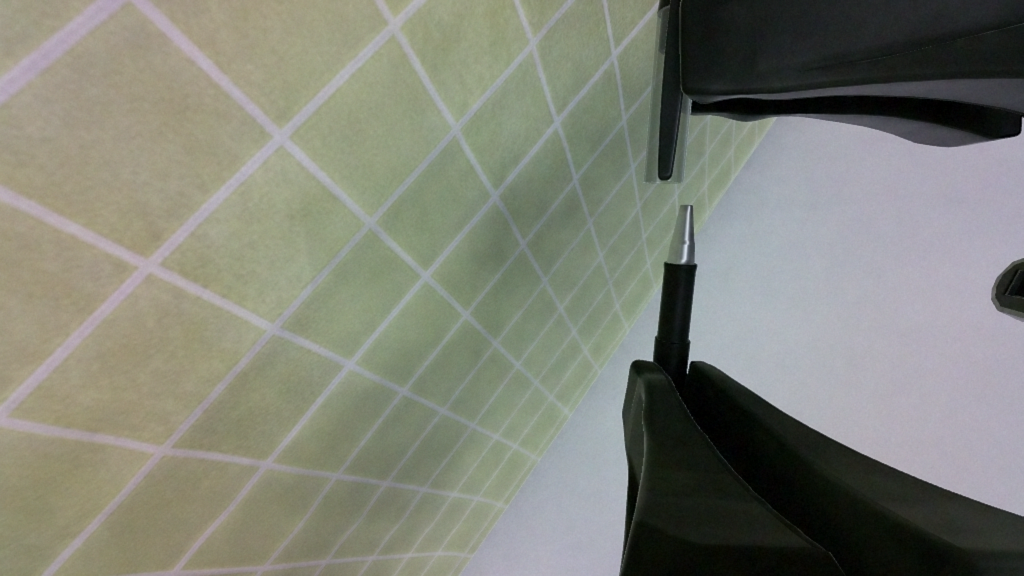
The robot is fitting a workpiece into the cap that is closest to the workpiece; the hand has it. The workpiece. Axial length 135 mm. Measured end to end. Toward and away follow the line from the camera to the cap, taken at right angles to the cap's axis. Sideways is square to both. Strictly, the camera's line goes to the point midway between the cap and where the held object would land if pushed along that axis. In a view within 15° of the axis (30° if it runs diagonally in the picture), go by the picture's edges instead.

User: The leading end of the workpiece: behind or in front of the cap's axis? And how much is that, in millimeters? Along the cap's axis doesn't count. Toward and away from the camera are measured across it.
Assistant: Unclear from this view: probably between 8 mm in front and 9 mm behind. I'd look again from closer, or from another side.
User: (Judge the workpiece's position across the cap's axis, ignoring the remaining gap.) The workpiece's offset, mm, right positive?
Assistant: 6 mm
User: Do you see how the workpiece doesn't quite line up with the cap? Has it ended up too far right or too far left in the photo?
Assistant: It's ended up too far right.
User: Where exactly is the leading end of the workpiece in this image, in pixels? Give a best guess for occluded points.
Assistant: [686, 204]
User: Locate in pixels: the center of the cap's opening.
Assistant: [663, 182]
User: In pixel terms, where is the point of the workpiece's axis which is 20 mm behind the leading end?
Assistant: [678, 279]
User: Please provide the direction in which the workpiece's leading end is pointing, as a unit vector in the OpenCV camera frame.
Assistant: [0.03, -0.98, -0.18]
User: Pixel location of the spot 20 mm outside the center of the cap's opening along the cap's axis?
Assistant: [656, 260]
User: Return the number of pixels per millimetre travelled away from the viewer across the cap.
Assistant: 0.3
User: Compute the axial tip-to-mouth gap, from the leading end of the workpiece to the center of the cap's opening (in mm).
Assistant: 5
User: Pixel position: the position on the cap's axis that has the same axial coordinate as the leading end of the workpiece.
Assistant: [661, 204]
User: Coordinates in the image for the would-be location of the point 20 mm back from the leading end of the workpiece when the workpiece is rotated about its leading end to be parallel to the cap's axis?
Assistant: [679, 279]
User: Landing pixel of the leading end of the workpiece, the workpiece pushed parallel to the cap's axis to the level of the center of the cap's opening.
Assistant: [688, 184]
